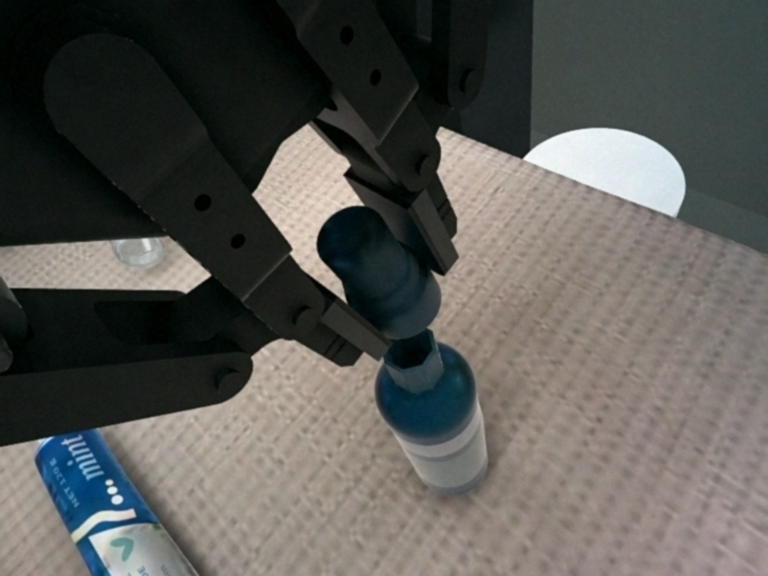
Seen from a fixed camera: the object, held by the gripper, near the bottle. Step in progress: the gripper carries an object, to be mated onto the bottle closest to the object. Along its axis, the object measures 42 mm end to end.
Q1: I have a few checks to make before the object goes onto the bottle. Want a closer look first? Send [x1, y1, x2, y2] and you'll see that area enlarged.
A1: [250, 130, 540, 420]
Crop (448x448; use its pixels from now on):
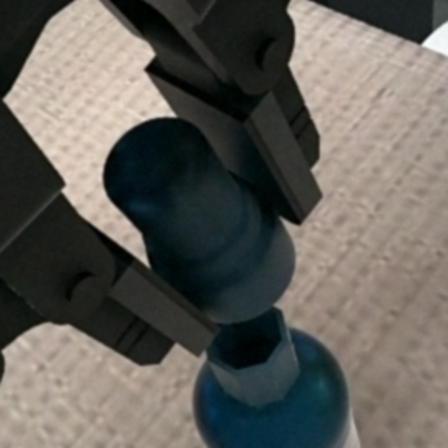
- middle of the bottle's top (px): (245, 334)
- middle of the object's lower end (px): (236, 267)
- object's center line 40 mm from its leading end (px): (150, 171)
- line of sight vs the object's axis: 29.6°
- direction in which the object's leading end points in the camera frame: [0.36, 0.39, 0.84]
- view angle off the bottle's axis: 29.0°
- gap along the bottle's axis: 18 mm
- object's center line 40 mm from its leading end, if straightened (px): (187, 132)
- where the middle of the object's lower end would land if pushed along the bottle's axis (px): (251, 310)
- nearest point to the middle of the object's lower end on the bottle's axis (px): (228, 293)
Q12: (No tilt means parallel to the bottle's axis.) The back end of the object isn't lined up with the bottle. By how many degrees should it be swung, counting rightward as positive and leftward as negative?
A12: +10.8°
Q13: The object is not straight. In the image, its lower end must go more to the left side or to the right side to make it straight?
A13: left
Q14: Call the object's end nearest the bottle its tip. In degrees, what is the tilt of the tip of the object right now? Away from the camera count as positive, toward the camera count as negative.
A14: +5.9°
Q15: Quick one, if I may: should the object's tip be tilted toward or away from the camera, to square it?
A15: Toward
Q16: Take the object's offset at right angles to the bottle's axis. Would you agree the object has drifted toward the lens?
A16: No
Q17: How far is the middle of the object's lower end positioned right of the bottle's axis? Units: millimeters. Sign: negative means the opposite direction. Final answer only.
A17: 3
